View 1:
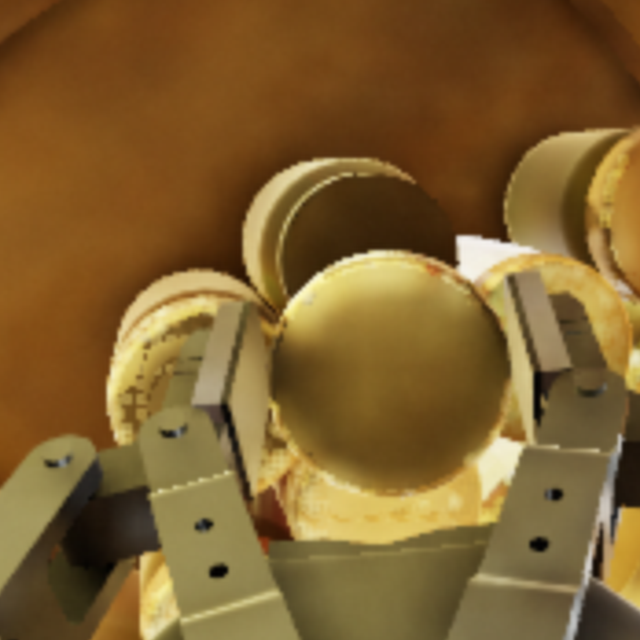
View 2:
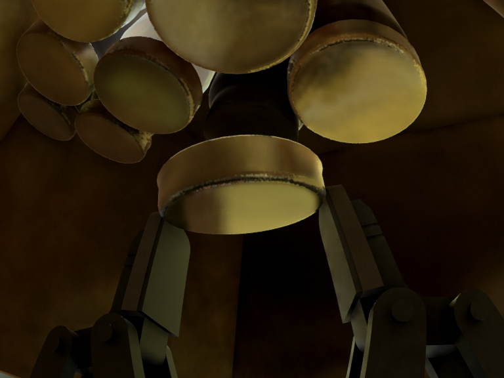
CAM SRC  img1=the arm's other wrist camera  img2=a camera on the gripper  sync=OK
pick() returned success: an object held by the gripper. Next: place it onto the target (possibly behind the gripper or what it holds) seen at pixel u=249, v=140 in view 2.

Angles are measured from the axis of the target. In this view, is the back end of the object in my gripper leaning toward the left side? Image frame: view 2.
No
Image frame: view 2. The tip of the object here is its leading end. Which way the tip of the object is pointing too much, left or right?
It points too much to the left.
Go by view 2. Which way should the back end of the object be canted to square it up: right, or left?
It should be canted left.
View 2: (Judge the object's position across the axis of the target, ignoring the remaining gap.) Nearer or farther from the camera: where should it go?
farther
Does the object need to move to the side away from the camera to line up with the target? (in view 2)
Yes
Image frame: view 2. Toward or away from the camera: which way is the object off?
Toward the camera
